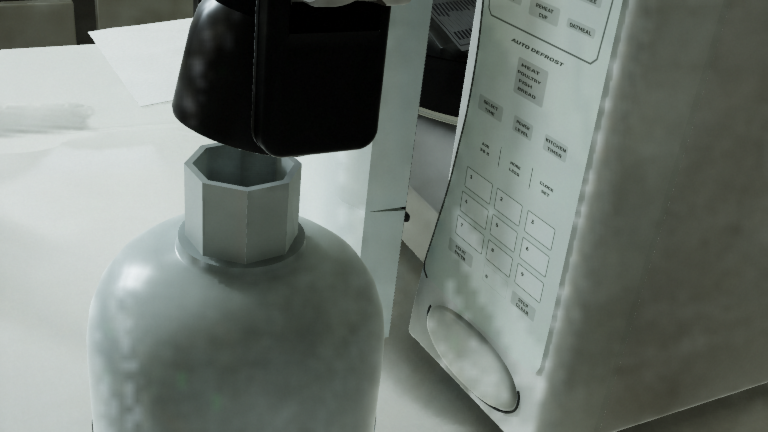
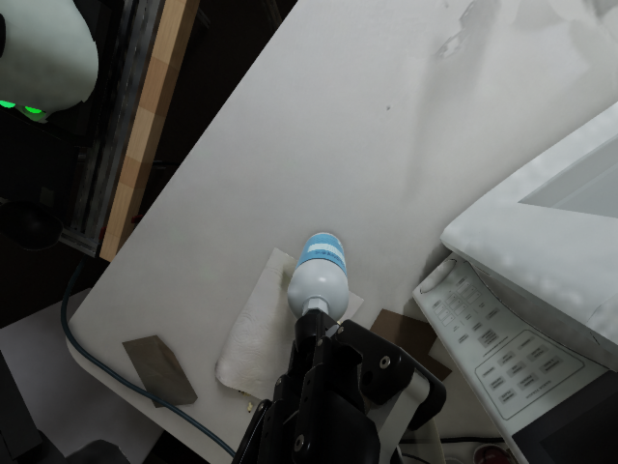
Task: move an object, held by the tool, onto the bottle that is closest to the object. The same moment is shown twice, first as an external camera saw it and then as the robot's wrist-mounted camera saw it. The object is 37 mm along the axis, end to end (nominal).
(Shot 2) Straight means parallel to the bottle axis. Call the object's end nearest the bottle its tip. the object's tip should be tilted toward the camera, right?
no

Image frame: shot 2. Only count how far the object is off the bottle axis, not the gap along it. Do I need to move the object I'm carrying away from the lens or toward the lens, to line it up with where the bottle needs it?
I need to move it toward the lens.

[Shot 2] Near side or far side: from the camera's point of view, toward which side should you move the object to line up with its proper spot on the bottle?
Near side

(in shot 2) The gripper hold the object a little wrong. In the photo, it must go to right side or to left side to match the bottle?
Right side

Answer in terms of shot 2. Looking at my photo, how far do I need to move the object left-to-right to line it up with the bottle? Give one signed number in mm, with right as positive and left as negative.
+2.8 mm

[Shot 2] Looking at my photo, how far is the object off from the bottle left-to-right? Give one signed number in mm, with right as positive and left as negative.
-2.8 mm

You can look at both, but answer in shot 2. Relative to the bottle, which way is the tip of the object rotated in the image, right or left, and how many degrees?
Left, 14 degrees

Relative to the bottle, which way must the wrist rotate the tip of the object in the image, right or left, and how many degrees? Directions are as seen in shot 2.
Right, 14 degrees

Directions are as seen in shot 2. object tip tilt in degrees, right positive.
-14
